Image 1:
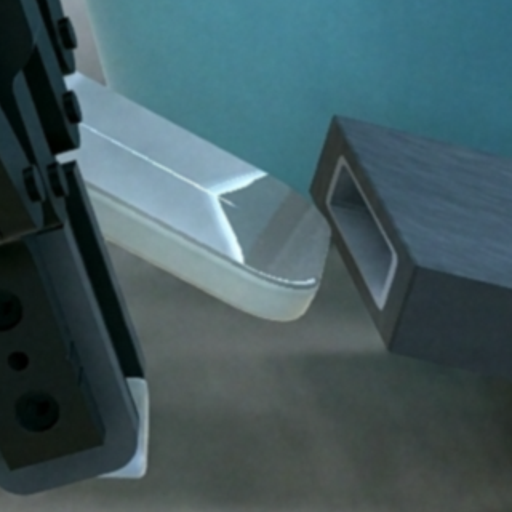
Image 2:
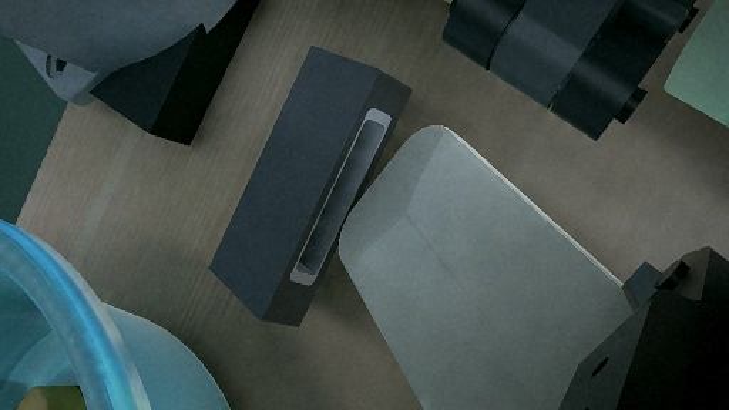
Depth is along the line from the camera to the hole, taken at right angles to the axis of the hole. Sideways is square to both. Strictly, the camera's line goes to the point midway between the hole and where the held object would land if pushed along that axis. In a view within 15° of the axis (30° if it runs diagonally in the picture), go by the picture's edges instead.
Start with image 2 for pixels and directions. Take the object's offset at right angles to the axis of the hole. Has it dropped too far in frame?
No
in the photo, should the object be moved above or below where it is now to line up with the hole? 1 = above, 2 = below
2
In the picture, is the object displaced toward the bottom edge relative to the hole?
No
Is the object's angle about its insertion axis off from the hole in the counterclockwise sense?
No.
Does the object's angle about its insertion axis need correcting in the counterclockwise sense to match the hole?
Yes.
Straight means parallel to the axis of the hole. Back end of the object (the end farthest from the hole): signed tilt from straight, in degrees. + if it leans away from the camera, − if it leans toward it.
-10°
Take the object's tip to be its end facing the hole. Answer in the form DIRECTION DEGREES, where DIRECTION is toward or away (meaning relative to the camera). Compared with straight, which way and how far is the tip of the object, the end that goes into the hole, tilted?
away 10
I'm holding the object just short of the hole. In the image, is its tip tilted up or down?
Up
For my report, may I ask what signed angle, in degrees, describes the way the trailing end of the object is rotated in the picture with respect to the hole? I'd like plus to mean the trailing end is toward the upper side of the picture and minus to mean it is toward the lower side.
-14°
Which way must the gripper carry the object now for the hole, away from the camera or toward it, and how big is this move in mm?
Toward the camera, 5.0 mm.
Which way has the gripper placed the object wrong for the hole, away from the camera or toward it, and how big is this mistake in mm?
Away from the camera, 5.0 mm.
